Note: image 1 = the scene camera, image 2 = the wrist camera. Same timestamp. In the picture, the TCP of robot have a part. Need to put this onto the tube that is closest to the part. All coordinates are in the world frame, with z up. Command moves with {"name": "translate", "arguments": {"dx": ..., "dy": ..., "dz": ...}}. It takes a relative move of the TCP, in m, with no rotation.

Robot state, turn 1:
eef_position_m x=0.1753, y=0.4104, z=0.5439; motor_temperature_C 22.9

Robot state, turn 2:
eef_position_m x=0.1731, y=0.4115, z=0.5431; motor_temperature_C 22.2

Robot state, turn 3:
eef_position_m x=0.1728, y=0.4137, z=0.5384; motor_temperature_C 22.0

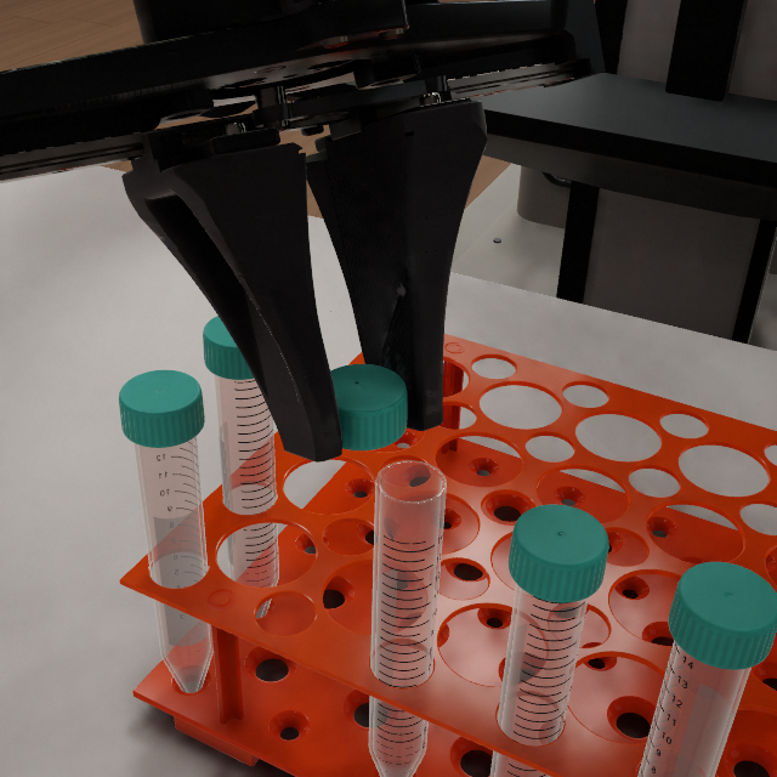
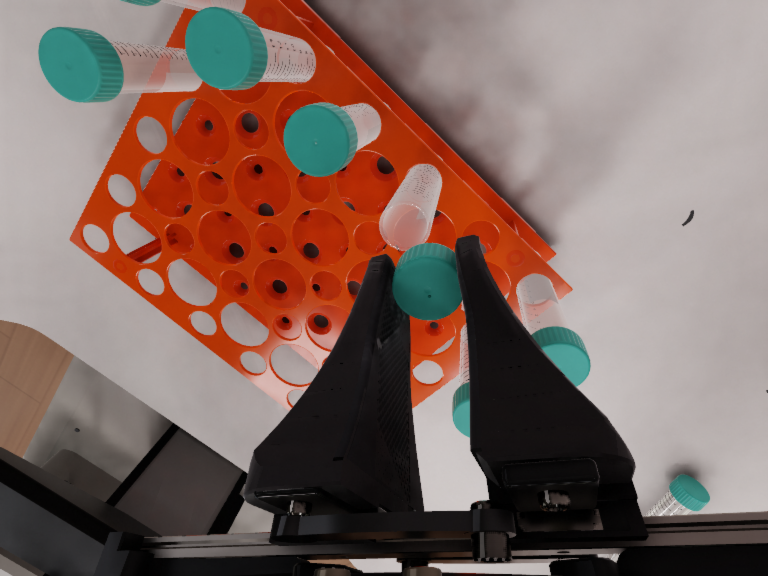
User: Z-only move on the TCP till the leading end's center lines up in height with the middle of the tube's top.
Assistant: {"name": "translate", "arguments": {"dx": 0.0000, "dy": 0.0000, "dz": -0.0094}}

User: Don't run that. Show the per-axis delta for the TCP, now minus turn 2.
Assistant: x=-0.0003, y=0.0022, z=-0.0047
